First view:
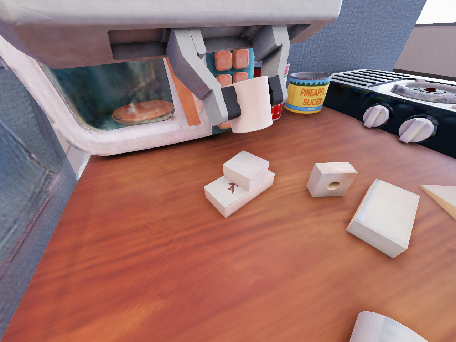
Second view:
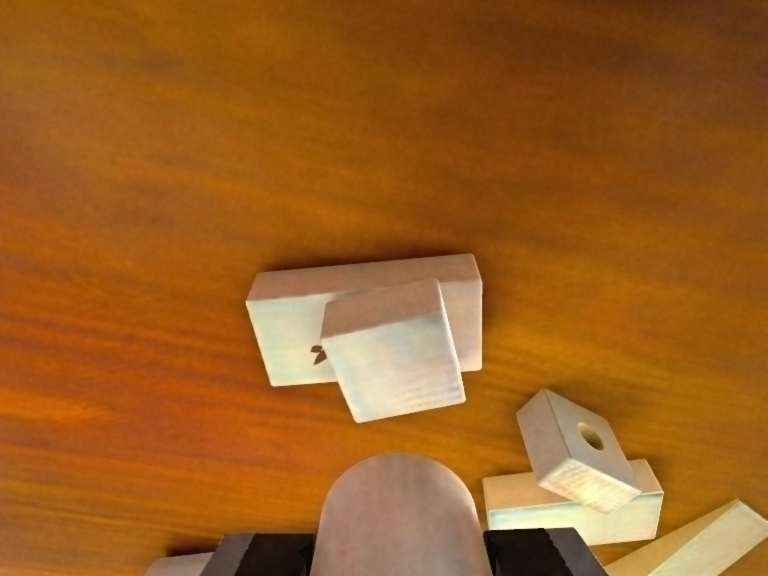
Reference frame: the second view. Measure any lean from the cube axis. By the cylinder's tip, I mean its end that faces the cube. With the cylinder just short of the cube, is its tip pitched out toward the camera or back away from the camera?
Back away from the camera
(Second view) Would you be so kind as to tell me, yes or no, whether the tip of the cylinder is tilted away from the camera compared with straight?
Yes
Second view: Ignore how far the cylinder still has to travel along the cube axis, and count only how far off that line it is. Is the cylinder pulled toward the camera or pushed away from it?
pushed
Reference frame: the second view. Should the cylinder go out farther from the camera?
No
